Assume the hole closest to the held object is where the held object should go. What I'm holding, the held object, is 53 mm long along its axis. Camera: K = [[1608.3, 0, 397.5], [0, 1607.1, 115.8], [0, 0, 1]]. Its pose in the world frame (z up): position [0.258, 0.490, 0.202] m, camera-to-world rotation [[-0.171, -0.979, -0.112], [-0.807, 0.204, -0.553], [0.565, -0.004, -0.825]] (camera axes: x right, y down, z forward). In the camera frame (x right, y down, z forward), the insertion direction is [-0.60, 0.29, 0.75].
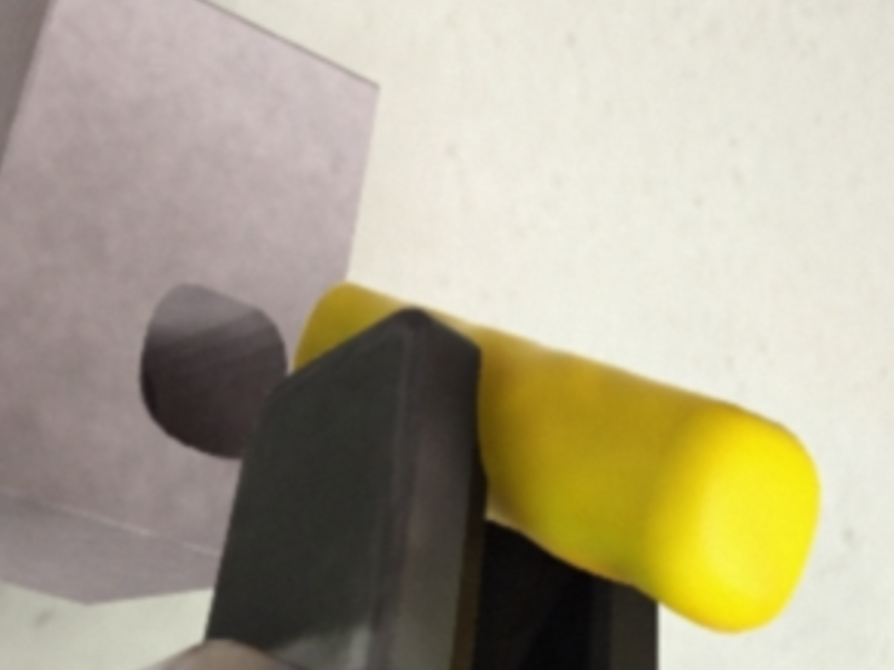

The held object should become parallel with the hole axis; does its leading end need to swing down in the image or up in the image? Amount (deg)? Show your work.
Leading end at x=345, y=356
50 mm back along its center line: x=728, y=518
If it were straight, that would be at x=797, y=219
The difference has a component of 258.1 px down in the image
At about 16.55 px/mm, that's 258.1 / 16.55 = 15.6 mm
Its rear end leans asin(15.6 / 50) = 18° that way, so its leading end points up in the image
Answer: Down, 18 degrees

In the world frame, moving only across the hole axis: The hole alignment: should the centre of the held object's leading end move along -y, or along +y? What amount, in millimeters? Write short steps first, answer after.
Move down in the image ≈ -2.4 mm, along [-0.96, 0.02, 0.27]
Move farther from the camera ≈ 1.3 mm, along [-0.05, -0.99, -0.12]
y: -2.4 × 0.02 + 1.3 × -0.99 = -1.3 mm
Answer: -y, 1.3 mm

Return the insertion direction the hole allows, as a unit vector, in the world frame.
[-0.26, 0.13, -0.96]

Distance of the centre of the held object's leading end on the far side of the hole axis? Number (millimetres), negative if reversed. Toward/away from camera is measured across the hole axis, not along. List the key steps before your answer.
Leading end at x=345, y=356, hole at x=216, y=370
Gap along the axis ≈ 22.4 mm
Pushed straight in, it lands at x=213, y=396
Its miss has a component of 11.1 px closer to the camera
Scale that way ≈ 8.79 px/mm
Offset = 11.1 / 8.79 = 1.3 mm
Answer: -1.3

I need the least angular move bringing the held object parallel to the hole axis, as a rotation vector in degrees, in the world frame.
[13, 18, -1]

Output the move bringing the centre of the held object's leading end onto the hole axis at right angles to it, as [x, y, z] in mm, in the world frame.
[2.2, -1.3, -0.8]

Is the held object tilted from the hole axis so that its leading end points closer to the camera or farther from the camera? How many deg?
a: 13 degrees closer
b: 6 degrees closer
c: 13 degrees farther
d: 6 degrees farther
c
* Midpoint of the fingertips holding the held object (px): x=444, y=425
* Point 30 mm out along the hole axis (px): x=400, y=310
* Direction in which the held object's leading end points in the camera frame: [-0.49, -0.06, 0.87]
